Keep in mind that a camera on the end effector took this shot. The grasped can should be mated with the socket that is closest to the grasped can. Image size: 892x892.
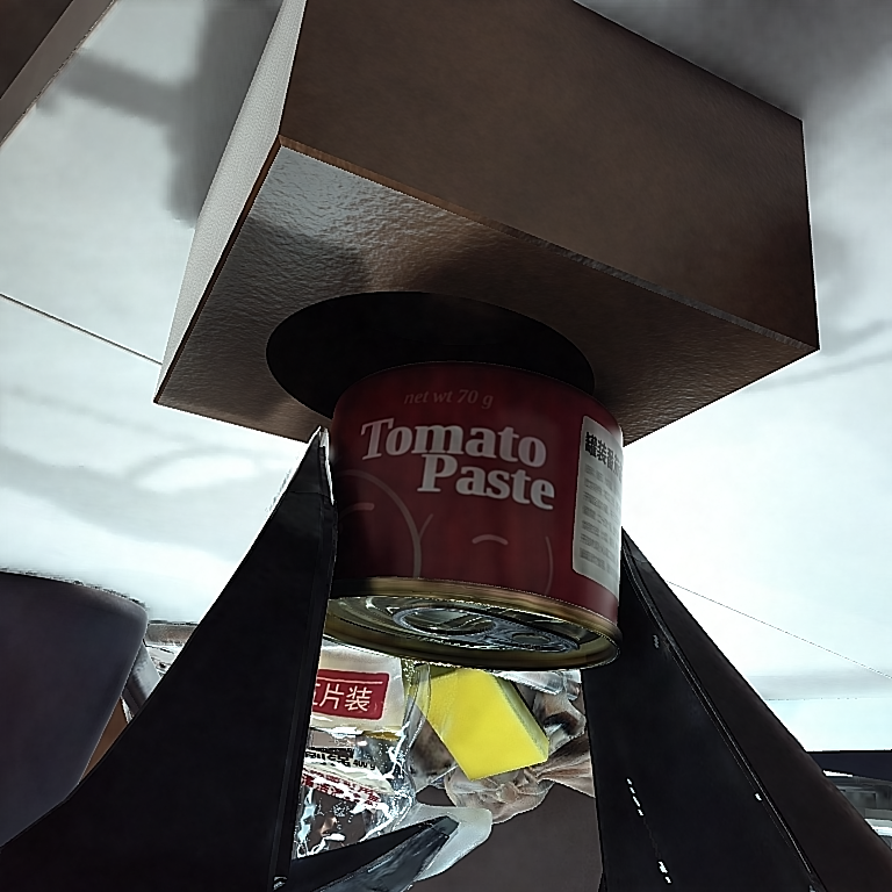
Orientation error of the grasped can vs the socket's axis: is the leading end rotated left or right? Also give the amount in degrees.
Right, 1°
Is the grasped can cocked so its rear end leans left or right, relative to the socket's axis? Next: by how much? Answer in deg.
Left, 1°
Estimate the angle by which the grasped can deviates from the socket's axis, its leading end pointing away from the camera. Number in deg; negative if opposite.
1
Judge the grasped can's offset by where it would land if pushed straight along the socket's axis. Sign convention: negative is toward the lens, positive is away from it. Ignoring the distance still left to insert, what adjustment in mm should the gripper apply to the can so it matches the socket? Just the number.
-9.2
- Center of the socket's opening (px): [429, 381]
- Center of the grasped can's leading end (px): [477, 428]
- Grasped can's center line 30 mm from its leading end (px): [460, 589]
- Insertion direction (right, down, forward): [0.09, -0.92, 0.38]
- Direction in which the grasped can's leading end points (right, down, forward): [0.11, -0.91, 0.40]
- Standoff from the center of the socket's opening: 4.0 mm
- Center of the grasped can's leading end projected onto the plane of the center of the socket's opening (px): [479, 408]
